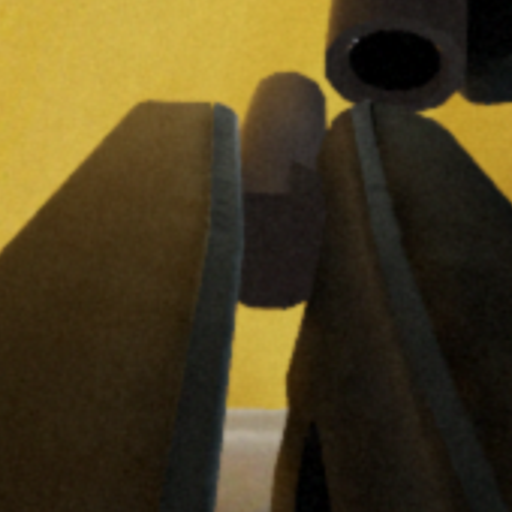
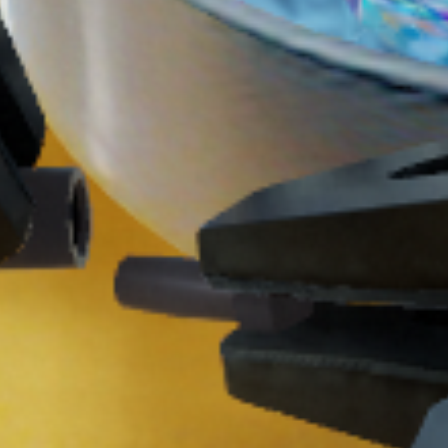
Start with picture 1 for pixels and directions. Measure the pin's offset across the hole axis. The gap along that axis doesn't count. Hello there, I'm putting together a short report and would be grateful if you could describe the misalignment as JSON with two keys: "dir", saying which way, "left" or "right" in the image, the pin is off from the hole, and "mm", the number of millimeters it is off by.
{"dir": "left", "mm": 6}
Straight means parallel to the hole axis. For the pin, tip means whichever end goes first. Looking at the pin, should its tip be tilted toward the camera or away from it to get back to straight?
toward
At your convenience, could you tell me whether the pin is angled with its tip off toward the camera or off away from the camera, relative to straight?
Away
